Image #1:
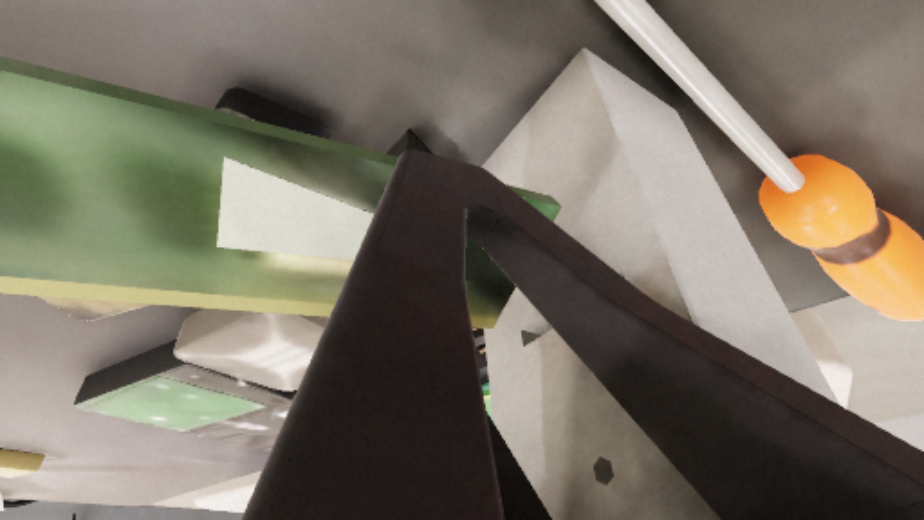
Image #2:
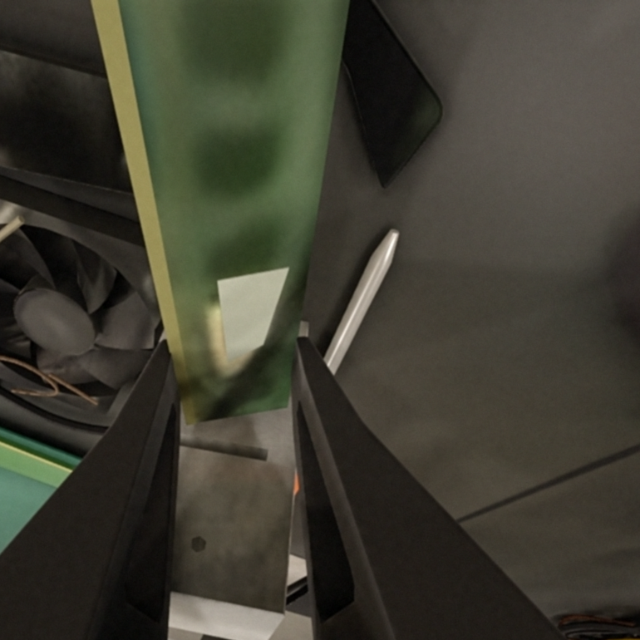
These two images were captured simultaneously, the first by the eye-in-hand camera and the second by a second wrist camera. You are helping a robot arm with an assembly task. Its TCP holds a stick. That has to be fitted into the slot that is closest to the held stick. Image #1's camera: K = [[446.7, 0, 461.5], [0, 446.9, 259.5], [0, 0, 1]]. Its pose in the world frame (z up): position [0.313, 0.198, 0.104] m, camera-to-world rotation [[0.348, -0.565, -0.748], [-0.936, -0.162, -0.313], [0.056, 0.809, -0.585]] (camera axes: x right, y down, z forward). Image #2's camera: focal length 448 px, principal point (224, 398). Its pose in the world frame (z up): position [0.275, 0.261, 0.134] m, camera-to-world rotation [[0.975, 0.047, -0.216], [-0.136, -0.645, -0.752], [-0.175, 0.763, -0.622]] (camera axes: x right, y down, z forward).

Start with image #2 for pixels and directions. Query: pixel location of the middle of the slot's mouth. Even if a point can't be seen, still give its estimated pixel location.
(219, 446)

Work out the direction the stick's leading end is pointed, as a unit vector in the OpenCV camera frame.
[0.04, 0.54, 0.84]

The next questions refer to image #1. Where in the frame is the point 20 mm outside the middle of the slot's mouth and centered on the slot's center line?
(489, 285)

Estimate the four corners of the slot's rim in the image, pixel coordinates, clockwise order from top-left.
(520, 329), (619, 262), (626, 282), (523, 347)

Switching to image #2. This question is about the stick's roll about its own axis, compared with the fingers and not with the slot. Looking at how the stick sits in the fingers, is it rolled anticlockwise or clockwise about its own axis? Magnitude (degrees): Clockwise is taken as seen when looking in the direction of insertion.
anticlockwise, 9.8°

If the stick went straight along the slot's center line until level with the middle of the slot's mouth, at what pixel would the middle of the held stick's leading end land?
(232, 438)

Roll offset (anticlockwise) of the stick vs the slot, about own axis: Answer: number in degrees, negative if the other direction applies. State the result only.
19.8

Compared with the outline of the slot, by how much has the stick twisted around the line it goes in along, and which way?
Anticlockwise, 19.8°.

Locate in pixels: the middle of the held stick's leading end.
(236, 410)

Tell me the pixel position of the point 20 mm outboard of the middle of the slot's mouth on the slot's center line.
(223, 408)

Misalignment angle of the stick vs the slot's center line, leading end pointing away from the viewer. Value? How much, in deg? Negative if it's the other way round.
6.4

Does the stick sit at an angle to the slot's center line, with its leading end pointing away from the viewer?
yes

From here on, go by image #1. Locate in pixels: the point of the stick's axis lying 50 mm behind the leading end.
(238, 223)

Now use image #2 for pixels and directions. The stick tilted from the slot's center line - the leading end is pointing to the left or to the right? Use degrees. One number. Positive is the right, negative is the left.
5.5

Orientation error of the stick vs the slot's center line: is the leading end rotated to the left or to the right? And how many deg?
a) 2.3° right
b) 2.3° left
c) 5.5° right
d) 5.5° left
c

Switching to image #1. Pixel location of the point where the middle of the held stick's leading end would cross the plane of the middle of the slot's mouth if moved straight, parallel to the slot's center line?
(574, 285)

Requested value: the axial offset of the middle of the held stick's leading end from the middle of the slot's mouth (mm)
15 mm

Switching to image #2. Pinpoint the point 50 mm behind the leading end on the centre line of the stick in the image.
(231, 280)

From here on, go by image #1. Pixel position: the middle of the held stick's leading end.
(520, 266)

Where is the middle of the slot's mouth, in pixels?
(566, 308)

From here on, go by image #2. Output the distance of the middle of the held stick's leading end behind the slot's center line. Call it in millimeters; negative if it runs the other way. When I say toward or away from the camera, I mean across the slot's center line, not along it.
4

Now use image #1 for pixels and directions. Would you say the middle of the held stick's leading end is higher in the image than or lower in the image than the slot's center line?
higher

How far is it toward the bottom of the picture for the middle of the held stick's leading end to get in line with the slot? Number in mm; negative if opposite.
5
